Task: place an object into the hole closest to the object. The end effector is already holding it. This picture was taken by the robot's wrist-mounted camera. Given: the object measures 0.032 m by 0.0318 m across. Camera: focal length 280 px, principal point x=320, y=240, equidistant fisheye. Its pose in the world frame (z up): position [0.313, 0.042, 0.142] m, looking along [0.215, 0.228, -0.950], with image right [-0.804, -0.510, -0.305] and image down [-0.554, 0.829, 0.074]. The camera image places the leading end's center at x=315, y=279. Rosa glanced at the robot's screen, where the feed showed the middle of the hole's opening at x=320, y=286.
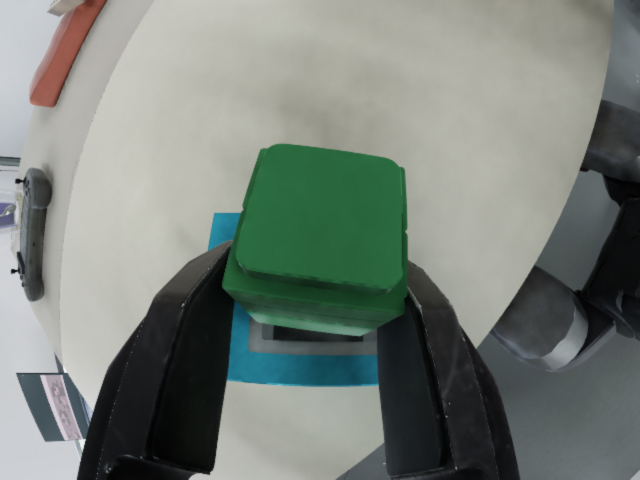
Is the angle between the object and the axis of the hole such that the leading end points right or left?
Left
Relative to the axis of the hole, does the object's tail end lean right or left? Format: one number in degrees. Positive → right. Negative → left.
+2
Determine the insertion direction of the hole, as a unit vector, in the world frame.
[0.00, 0.54, -0.84]
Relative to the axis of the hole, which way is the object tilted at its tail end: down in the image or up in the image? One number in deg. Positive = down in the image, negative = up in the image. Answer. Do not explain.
-2
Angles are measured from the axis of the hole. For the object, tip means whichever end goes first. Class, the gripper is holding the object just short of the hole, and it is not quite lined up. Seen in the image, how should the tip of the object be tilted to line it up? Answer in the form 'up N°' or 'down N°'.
up 2°
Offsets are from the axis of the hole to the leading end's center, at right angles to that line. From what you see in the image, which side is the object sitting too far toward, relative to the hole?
The left
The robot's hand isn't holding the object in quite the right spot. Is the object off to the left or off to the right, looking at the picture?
It's off to the left.
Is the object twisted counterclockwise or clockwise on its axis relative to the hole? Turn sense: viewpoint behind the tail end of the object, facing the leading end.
Clockwise
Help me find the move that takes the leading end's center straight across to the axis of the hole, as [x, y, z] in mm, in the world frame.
[-1.3, -0.7, -0.4]
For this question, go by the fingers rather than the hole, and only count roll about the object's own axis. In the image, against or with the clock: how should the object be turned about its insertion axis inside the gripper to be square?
against the clock
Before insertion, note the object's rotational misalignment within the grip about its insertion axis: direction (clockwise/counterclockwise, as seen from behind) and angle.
Clockwise, 6°
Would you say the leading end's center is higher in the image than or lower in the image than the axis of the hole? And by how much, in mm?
Higher, 0.1 mm
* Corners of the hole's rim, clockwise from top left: x=268, y=234, x=372, y=236, x=376, y=341, x=261, y=339
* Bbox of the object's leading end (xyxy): [255, 227, 369, 336]
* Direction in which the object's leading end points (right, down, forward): [-0.06, 0.42, 0.91]
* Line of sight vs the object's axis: 17°
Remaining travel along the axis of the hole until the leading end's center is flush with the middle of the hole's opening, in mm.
Hard to tell when looking along the axis: probably 2 to 13 mm. A look from the side would help.
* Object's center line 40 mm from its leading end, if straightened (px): x=316, y=221
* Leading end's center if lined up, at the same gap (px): x=320, y=280
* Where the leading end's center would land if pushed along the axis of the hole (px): x=315, y=285
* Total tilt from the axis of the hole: 3°
